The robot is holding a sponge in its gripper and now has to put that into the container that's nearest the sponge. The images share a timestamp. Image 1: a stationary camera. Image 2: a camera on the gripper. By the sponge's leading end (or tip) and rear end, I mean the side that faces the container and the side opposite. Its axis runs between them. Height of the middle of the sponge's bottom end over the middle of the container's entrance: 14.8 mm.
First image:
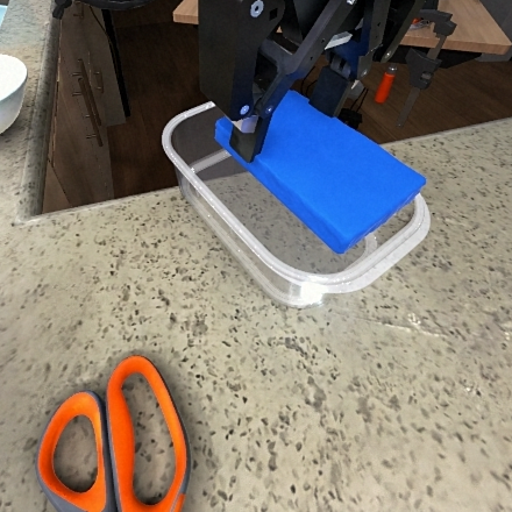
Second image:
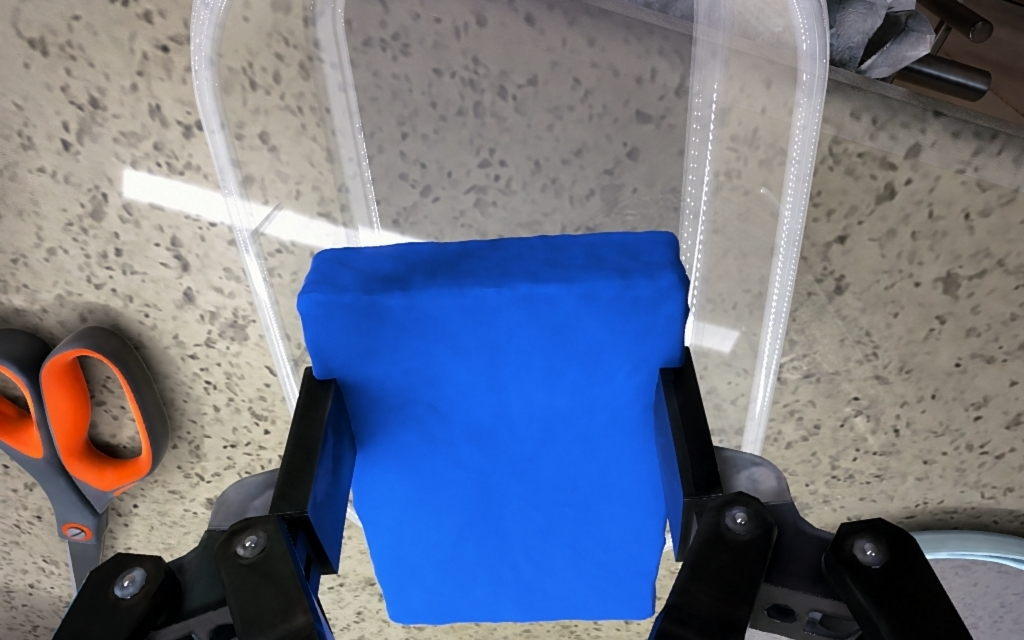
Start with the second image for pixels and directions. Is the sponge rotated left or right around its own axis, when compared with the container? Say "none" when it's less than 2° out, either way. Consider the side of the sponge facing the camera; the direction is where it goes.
none
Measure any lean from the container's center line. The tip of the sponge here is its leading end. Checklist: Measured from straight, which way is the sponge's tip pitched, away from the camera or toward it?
The tip is pitched 2° toward the camera.
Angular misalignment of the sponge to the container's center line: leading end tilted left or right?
left
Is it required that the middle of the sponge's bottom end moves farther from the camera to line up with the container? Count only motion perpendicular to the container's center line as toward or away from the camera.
no
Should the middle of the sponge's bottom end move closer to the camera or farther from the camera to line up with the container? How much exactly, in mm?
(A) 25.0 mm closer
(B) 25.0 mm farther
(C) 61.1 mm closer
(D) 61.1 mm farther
A
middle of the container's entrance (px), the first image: (280, 160)
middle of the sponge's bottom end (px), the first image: (307, 166)
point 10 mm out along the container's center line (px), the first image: (282, 149)
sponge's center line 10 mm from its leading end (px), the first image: (311, 155)
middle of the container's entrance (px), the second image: (517, 315)
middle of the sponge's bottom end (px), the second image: (510, 434)
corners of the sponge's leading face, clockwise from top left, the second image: (310, 239), (680, 225), (651, 570), (396, 573)
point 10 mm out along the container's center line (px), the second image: (515, 340)
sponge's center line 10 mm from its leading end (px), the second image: (509, 465)
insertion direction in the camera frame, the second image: [0.05, -0.59, 0.81]
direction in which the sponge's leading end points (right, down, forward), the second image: [0.03, -0.61, 0.79]
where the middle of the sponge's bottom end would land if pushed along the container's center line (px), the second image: (513, 393)
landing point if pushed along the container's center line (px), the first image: (302, 181)
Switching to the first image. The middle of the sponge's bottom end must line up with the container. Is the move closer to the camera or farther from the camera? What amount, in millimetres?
16.7 mm farther
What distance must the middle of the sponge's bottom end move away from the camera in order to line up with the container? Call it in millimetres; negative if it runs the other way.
+16.7
